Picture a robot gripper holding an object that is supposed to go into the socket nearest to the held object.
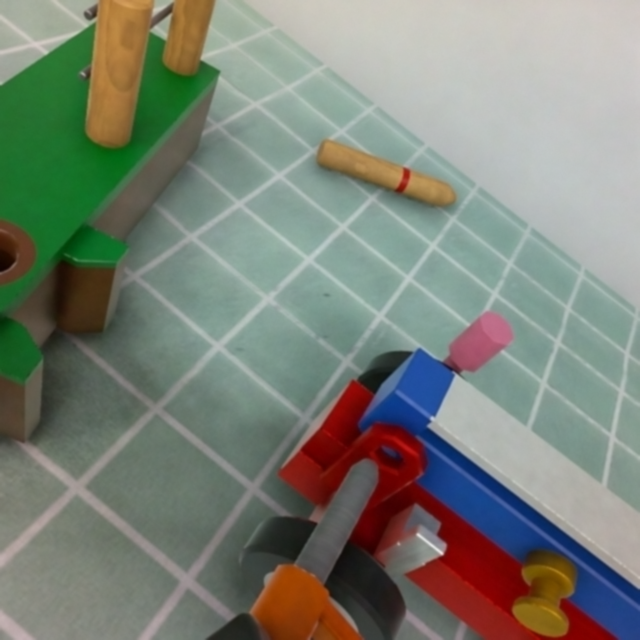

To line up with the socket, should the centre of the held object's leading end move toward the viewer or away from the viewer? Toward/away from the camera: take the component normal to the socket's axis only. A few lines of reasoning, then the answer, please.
Leading end at (370, 464), socket at (388, 460)
Gap along the axis ≈ 6.2 mm
Pushed straight in, it lands at (379, 447)
Its miss has a component of 6.4 px toward the viewer
Scale that way ≈ 2.07 px/mm
Offset = 6.4 / 2.07 = 3.1 mm
Answer: away
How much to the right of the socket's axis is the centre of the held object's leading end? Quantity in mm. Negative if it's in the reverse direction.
-3.8
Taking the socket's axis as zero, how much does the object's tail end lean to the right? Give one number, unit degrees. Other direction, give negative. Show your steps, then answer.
Leading end at (370, 464)
30 mm back along its center line: (318, 556)
If it were straight, that would be at (319, 557)
The difference has a component of 0.9 px to the left
At about 4.32 px/mm, that's 0.9 / 4.32 = 0.2 mm
Its tail end leans asin(0.2 / 30) = 0° that way
Answer: 0
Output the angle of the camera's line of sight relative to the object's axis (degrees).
55
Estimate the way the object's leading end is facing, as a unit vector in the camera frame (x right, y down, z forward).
[0.47, -0.55, 0.69]
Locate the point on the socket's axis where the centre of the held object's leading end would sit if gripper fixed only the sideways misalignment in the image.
(379, 476)
